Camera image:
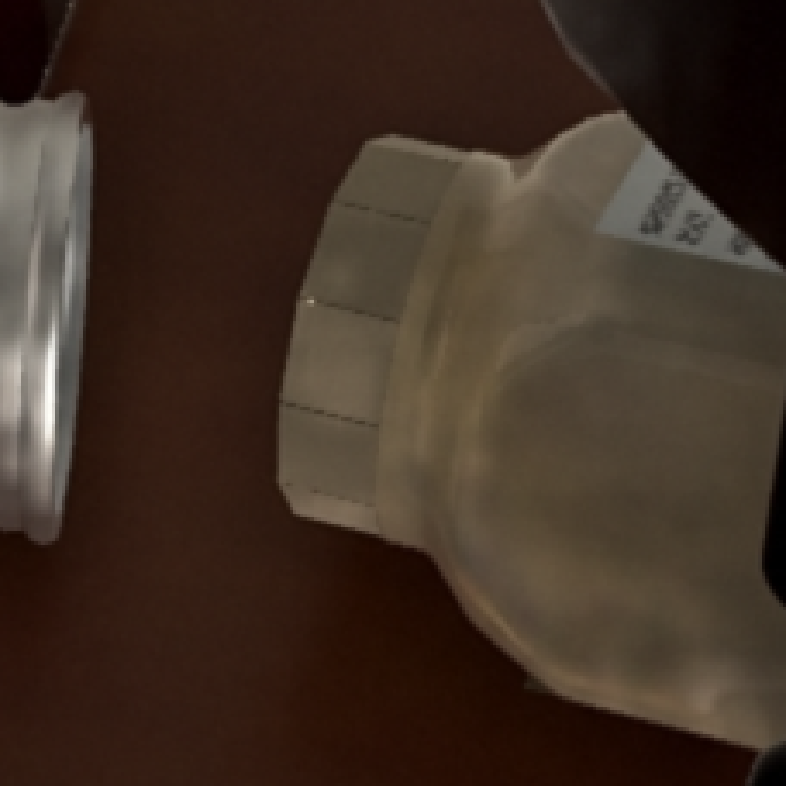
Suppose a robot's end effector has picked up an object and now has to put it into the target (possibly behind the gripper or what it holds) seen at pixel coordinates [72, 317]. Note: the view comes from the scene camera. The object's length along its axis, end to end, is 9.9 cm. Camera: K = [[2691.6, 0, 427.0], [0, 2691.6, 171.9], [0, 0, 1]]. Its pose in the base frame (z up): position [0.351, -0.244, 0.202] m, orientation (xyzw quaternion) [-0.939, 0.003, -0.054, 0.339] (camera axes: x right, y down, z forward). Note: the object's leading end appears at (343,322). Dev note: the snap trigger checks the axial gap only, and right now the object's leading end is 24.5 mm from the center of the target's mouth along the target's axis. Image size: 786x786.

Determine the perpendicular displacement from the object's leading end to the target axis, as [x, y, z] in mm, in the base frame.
[0.1, 1.5, -3.9]

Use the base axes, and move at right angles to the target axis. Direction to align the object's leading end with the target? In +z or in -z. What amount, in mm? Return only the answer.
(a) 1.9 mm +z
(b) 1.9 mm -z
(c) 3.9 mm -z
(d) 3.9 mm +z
c

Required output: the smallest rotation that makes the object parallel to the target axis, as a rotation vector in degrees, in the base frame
[0, 7, 17]

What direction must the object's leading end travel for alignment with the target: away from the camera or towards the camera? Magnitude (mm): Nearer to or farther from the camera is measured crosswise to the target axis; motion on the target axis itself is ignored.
Can't tell exactly from this view: probably between 5.0 mm towards and 18.0 mm away. A closer look or another angle would help.

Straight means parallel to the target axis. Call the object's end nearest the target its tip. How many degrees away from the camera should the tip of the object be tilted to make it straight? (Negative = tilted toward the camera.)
-16°

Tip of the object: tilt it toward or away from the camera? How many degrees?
Toward, 16°

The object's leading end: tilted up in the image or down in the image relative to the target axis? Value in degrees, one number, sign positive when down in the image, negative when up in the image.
-9
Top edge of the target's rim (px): (86,121)
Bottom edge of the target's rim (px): (57,515)
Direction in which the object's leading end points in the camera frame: [-0.95, -0.21, 0.22]
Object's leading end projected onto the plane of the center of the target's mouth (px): (70,305)
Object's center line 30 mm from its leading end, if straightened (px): (672,343)
